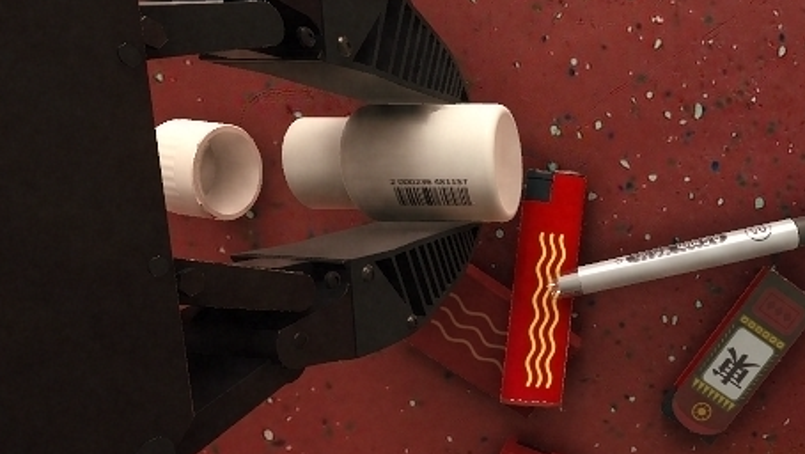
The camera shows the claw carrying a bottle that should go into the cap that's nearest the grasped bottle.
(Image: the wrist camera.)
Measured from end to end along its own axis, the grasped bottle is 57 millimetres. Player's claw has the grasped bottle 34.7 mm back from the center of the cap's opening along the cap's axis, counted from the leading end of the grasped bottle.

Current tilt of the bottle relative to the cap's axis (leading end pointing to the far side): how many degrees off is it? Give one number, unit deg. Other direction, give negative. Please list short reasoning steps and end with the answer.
If it were straight, the bottle would be seen about 60° from end-on
It's seen about 59° from end-on
Its back end leans 60 - 59 = 1° to the near side, so its leading end points to the far side
=> 1
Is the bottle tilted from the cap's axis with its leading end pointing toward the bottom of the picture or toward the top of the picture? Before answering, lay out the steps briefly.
Leading end at (312, 163)
50 mm back along its center line: (484, 164)
If it were straight, that would be at (484, 186)
The difference has a component of 21.5 px toward the top of the picture
At about 3.42 px/mm, that's 21.5 / 3.42 = 6.3 mm
Its back end leans asin(6.3 / 50) = 7° that way, so its leading end points toward the bottom of the picture
=> down
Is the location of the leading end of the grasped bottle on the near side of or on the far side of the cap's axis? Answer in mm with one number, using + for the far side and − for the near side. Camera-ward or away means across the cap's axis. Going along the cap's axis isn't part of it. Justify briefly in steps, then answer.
Leading end at (312, 163), cap at (230, 173)
Gap along the axis ≈ 34.7 mm
Pushed straight in, it lands at (189, 148)
Its miss has a component of 41.6 px to the near side
Scale that way ≈ 2.59 px/mm
Offset = 41.6 / 2.59 = 16.1 mm
=> -16.1
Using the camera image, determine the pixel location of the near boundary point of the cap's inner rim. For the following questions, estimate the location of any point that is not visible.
(196, 169)
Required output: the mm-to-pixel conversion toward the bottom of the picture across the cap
3.2
